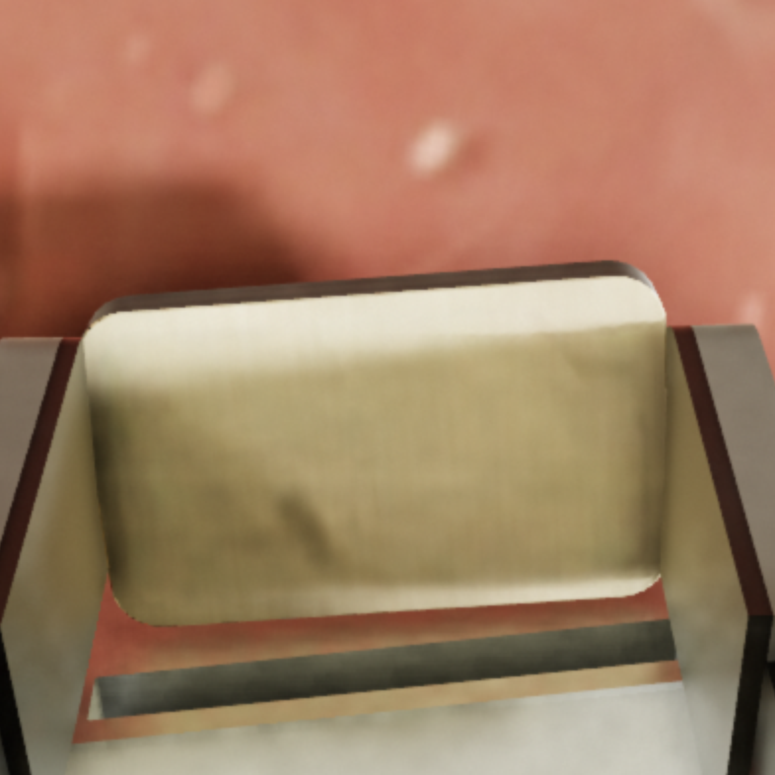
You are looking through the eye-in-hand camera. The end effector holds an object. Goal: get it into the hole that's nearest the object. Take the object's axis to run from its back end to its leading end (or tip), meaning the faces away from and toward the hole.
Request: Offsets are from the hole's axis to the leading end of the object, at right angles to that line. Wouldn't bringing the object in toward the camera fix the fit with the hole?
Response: Yes
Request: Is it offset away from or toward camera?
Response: Away
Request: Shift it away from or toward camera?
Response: Toward
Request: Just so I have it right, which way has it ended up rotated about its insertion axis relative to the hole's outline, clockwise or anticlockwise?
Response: Clockwise
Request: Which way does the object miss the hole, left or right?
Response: right
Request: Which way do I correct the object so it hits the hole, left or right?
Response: left
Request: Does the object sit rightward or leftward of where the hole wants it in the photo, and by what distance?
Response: Rightward, 0.7 mm
